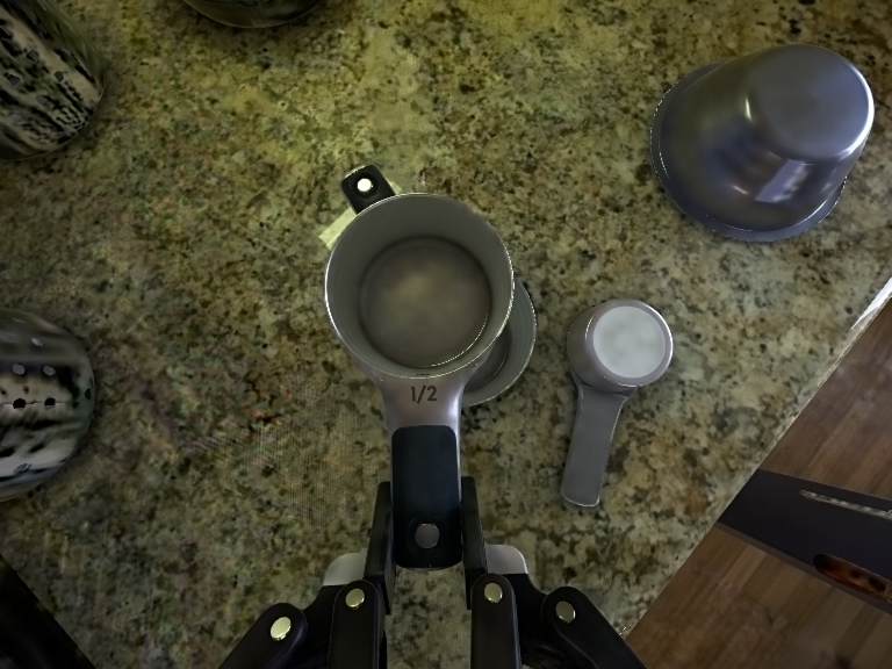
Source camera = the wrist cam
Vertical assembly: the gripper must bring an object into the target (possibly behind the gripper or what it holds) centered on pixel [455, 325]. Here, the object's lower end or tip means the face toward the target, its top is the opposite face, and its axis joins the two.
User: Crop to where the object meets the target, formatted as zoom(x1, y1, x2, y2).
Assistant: zoom(290, 150, 690, 550)
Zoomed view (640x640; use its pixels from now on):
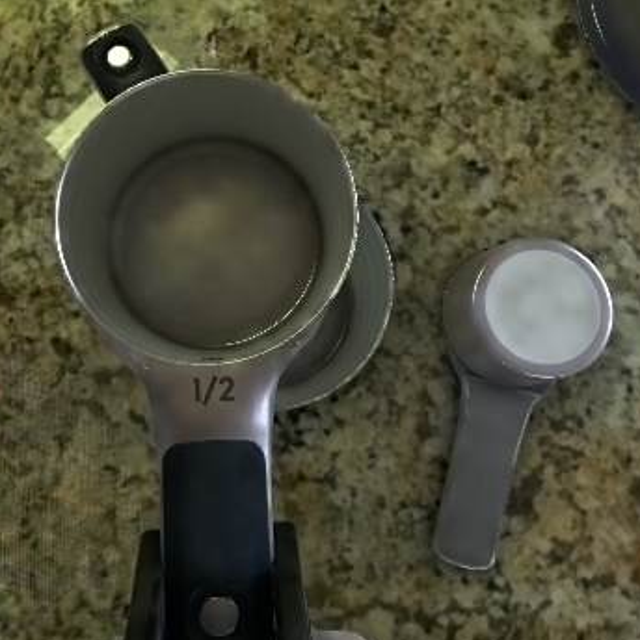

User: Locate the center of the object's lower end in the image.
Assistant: (213, 241)

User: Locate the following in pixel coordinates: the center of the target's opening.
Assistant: (264, 280)

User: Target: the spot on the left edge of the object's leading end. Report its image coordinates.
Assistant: (103, 241)

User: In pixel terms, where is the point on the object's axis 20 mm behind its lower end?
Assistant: (209, 227)

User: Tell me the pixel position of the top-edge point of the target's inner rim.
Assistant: (264, 161)

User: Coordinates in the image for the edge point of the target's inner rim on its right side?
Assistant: (389, 280)

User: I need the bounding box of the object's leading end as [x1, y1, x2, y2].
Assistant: [103, 135, 324, 352]

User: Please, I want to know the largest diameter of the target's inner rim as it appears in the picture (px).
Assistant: 250 px

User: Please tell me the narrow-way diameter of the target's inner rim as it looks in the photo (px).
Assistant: 243 px

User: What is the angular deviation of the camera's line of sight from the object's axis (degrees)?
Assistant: 11°

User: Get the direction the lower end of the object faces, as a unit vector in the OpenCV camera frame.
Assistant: [0.00, 0.10, 1.00]

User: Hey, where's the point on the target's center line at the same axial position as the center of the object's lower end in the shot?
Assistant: (267, 266)

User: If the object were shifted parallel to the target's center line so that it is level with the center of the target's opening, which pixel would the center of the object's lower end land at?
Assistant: (217, 259)

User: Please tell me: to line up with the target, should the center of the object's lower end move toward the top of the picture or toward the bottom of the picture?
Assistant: down

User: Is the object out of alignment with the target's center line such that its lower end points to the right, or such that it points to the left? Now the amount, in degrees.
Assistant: right, 1°

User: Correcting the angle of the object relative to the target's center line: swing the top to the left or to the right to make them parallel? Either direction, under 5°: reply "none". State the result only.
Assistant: none

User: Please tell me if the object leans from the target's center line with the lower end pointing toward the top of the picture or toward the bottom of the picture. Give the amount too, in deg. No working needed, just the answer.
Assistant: up, 3°

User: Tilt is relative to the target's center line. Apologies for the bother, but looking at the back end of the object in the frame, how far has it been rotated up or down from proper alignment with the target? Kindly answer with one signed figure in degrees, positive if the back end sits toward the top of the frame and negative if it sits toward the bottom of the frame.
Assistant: -3°

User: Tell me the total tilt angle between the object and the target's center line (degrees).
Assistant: 3°
